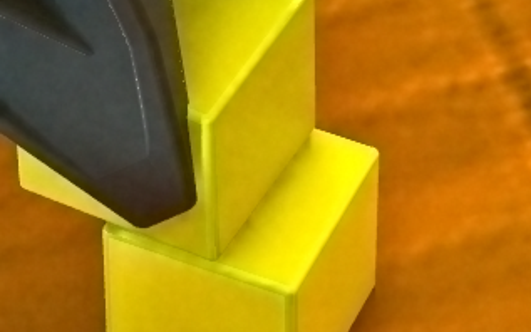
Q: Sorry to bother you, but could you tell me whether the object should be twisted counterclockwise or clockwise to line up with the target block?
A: Counterclockwise

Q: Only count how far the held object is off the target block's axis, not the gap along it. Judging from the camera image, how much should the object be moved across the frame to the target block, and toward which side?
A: 10 mm toward the right

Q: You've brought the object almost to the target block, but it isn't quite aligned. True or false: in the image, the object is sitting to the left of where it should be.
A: True

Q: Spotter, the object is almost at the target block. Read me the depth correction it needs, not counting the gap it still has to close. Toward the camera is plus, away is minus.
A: +5 mm

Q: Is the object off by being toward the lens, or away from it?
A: Away from the lens, 5 mm.
